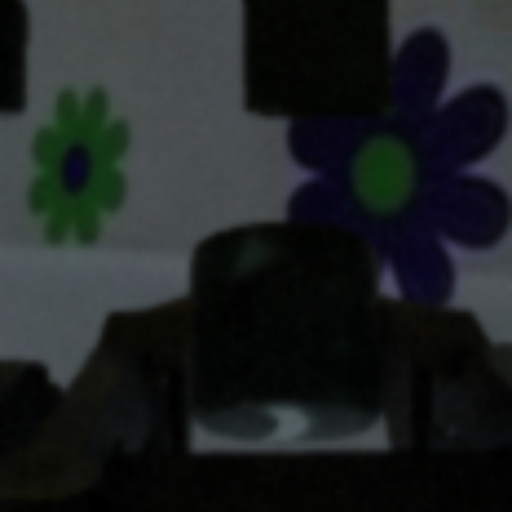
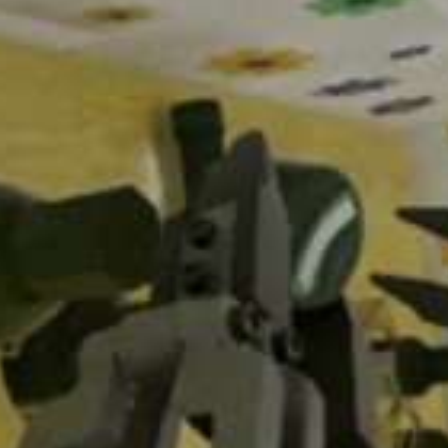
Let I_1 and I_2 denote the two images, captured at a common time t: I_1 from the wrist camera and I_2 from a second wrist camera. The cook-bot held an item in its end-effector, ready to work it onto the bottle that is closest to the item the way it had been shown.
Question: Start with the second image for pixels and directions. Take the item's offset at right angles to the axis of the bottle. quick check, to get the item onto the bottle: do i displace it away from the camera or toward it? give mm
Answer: toward the camera, 9.2 mm

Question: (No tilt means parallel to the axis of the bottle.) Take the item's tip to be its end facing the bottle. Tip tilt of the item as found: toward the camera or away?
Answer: As found, the tip is tilted 15° away from the camera.
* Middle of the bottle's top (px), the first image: (320, 112)
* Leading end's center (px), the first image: (283, 248)
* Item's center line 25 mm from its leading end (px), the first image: (287, 400)
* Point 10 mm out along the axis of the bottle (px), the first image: (322, 173)
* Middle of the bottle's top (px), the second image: (131, 236)
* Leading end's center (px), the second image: (230, 221)
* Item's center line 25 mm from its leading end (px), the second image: (312, 235)
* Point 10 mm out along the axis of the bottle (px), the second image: (164, 231)
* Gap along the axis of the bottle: 22.3 mm
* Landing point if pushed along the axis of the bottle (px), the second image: (154, 234)
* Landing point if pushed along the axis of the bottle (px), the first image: (280, 116)
